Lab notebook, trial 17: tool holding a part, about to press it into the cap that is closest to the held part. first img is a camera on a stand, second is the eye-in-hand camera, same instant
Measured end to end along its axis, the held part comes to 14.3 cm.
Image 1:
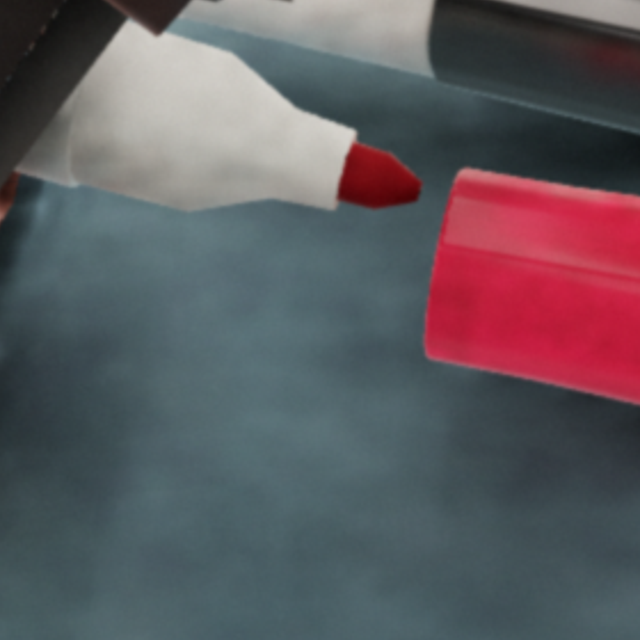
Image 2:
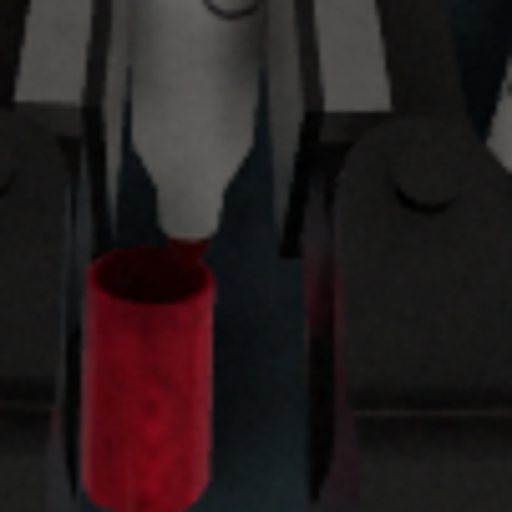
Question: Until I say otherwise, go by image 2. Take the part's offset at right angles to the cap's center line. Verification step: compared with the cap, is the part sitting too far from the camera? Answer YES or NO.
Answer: NO

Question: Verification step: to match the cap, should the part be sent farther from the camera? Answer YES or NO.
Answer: YES

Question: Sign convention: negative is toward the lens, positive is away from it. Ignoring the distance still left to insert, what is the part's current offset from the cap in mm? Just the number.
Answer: -3

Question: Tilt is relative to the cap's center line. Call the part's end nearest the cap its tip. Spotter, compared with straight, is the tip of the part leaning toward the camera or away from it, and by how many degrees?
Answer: Away from the camera, 7°

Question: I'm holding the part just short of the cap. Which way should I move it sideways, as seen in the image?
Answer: Left.

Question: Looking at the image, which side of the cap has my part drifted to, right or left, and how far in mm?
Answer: Right, 4 mm

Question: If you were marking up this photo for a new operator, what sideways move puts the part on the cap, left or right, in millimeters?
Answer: Left, 4 mm
